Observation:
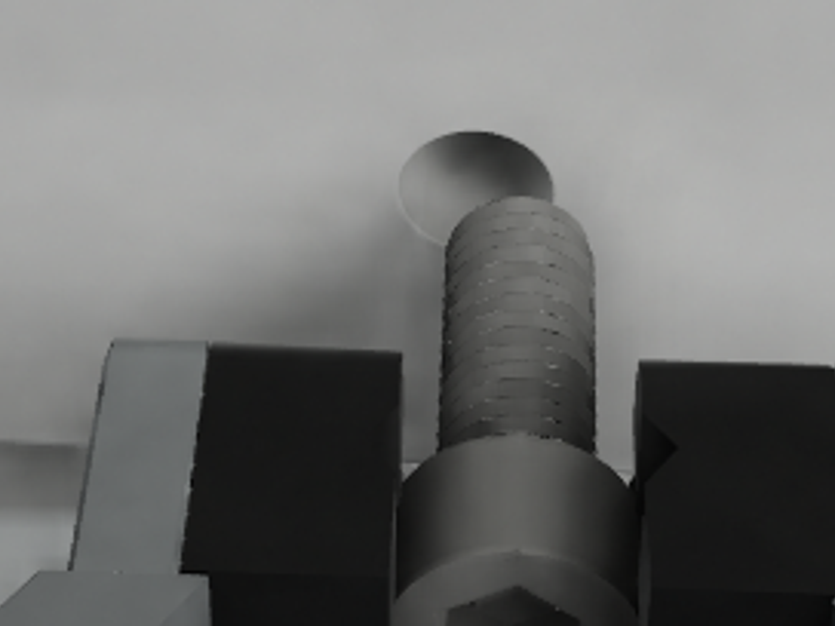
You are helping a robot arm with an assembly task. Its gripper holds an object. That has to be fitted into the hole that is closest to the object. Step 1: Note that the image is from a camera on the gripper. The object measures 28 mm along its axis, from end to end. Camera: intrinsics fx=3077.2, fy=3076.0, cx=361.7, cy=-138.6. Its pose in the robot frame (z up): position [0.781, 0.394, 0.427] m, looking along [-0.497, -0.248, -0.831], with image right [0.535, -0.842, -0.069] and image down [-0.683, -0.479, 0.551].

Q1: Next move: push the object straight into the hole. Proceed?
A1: No. Move the object 2.7 mm left and 3.2 mm away from the camera. Then guide it straight in.
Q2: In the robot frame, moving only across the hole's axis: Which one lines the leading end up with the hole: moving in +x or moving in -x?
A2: -x
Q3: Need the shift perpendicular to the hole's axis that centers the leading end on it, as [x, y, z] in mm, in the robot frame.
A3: [-4.1, 0.7, 0.0]
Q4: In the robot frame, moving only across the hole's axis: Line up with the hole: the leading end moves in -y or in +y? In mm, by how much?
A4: +y, 0.7 mm
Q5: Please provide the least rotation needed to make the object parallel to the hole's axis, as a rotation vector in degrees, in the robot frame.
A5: [-1, 1, 0]
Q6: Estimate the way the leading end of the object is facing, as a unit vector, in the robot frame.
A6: [0.01, 0.03, -1.00]
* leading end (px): [520, 253]
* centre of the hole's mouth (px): [475, 193]
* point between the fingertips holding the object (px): [517, 428]
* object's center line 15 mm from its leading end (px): [516, 447]
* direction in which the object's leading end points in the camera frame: [0.05, -0.57, 0.82]
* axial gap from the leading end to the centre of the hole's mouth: 8.8 mm
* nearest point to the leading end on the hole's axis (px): [469, 293]
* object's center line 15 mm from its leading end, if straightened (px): [512, 442]
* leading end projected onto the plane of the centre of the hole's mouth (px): [524, 154]
